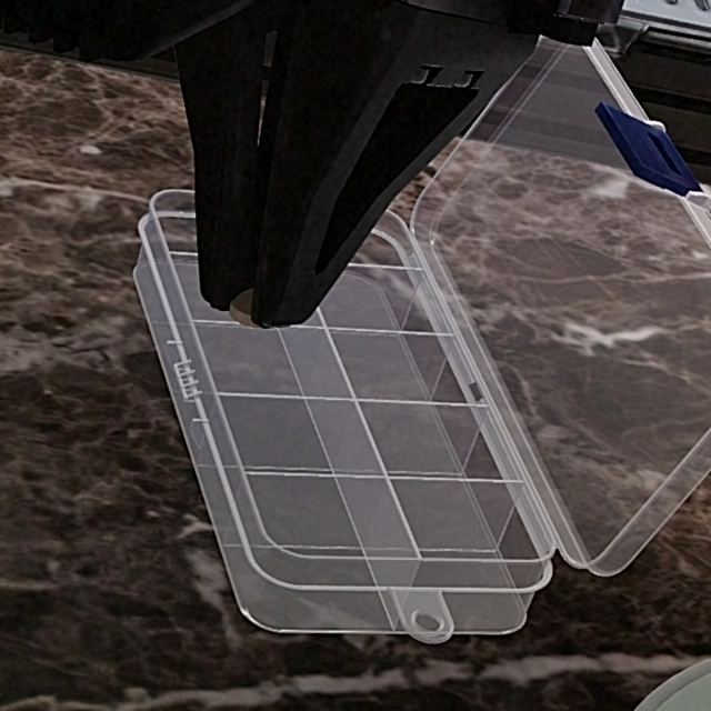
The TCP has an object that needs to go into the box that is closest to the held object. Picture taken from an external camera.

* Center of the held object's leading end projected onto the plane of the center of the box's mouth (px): x=250, y=337
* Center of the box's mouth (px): x=272, y=359
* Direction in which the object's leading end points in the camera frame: [-0.13, 0.85, 0.51]
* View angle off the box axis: 55°

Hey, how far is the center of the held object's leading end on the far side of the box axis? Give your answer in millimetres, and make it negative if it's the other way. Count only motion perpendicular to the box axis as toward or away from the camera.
5.6

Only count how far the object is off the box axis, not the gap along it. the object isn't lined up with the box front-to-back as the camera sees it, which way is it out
back, away from the camera
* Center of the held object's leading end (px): x=256, y=319
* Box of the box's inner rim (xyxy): [192, 321, 353, 398]
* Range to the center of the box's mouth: 51.2 cm

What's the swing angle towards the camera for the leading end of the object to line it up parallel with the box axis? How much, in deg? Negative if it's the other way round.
-4

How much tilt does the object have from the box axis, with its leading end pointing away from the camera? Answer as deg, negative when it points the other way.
-4
